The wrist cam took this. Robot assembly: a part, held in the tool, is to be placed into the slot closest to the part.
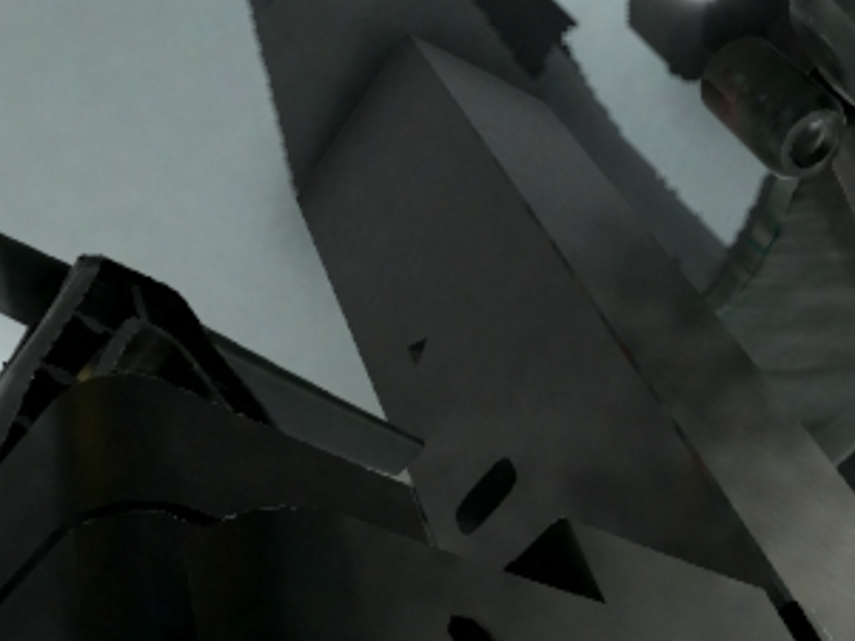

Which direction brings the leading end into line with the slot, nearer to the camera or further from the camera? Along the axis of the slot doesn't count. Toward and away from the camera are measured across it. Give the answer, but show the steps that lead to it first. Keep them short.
Leading end at (408, 458), slot at (485, 496)
Gap along the axis ≈ 12.6 mm
Pushed straight in, it lands at (476, 477)
Its miss has a component of 14.6 px further from the camera
Scale that way ≈ 4.44 px/mm
Offset = 14.6 / 4.44 = 3.3 mm
So: Nearer
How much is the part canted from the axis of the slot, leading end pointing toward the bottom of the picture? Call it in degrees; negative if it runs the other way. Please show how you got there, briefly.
Leading end at (408, 458)
50 mm back along its center line: (98, 322)
If it were straight, that would be at (82, 357)
The difference has a component of 38.2 px toward the top of the picture
At about 8.22 px/mm, that's 38.2 / 8.22 = 4.6 mm
Its back end leans asin(4.6 / 50) = 5° that way, so its leading end points toward the bottom of the picture
So: 5
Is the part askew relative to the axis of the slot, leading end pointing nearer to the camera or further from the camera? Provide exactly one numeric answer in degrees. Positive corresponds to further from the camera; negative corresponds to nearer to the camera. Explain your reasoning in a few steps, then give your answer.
Leading end at (408, 458)
50 mm back along its center line: (98, 322)
If it were straight, that would be at (82, 357)
The difference has a component of 2.8 px nearer to the camera
At about 2.92 px/mm, that's 2.8 / 2.92 = 1.0 mm
Its back end leans asin(1.0 / 50) = 1° that way, so its leading end points further from the camera
So: 1
